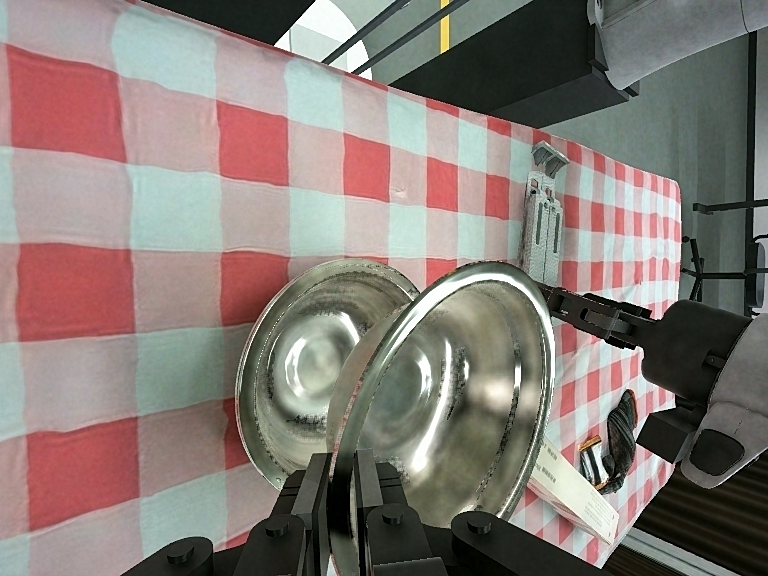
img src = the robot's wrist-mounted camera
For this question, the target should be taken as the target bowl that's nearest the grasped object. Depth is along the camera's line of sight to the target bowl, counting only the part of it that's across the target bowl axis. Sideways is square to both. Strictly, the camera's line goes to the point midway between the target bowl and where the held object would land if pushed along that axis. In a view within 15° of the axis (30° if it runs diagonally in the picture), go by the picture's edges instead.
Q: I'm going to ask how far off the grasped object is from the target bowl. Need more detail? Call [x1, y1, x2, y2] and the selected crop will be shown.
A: [130, 120, 560, 550]
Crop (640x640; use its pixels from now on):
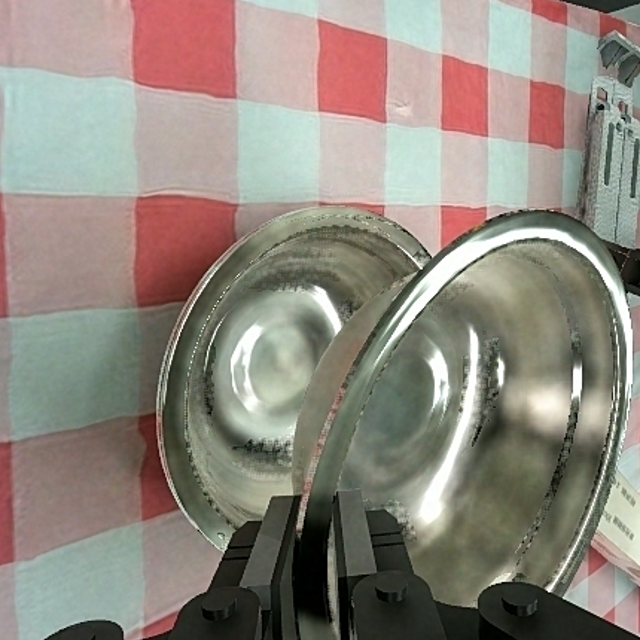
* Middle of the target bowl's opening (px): (339, 386)
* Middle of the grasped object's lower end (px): (396, 407)

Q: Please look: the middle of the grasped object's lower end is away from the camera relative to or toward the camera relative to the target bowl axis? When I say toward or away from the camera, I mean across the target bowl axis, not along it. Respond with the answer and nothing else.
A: Toward

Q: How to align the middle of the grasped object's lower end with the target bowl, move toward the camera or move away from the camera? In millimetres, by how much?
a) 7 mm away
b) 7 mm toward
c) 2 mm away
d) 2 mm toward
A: a
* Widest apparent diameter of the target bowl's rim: 333 px
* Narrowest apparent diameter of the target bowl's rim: 254 px

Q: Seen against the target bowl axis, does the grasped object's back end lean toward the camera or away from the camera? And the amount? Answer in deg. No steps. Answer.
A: Away, 5°

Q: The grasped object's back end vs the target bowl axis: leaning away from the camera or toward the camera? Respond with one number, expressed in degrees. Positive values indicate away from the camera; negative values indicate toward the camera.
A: 5
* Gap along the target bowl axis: 39 mm
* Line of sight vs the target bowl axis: 39°
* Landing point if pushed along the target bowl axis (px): (325, 382)
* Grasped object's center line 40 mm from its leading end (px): (500, 459)
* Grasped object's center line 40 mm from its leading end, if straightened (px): (498, 441)
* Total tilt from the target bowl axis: 8°
